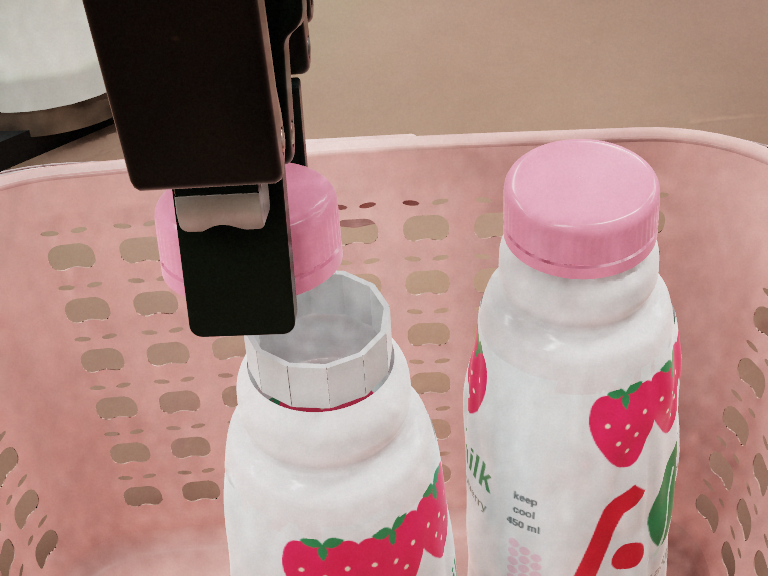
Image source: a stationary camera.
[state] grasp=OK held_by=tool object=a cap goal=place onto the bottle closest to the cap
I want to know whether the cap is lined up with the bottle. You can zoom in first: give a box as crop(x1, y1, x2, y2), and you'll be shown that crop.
crop(70, 110, 480, 520)
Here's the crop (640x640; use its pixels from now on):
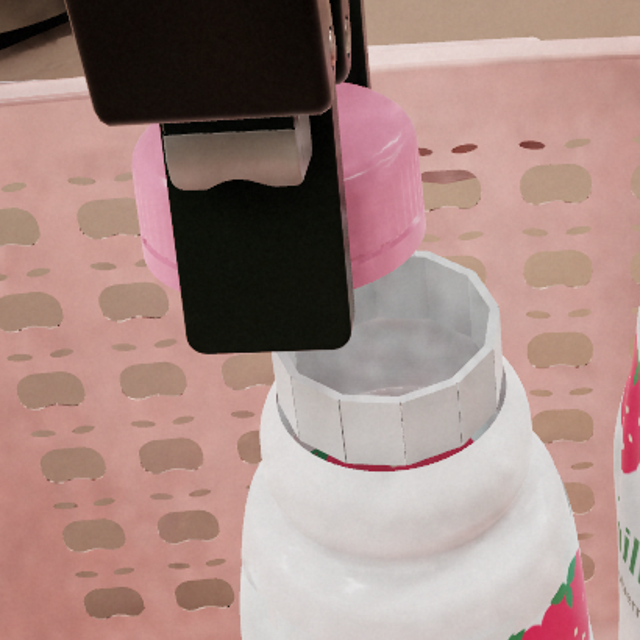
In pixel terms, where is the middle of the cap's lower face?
(284, 235)
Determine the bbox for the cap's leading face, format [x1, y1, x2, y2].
[144, 172, 425, 305]
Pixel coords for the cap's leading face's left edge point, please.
(143, 250)
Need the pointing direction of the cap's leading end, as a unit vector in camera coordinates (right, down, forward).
[0.06, 0.87, 0.48]
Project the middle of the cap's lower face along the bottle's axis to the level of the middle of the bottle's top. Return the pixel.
(299, 342)
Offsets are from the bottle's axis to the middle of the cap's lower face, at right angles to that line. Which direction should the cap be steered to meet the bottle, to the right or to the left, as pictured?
It should be steered to the right.
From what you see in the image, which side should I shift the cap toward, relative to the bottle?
The right
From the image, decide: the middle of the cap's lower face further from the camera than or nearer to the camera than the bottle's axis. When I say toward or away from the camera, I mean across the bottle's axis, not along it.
nearer
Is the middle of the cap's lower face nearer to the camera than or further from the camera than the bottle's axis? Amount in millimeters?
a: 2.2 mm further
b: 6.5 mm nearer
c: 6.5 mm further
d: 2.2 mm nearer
d
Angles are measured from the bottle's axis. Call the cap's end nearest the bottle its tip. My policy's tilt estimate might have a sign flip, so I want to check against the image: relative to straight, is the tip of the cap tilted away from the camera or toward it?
The tip is tilted toward the camera.
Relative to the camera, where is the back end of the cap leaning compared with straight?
Away from the camera
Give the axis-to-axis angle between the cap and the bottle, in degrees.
11.6°
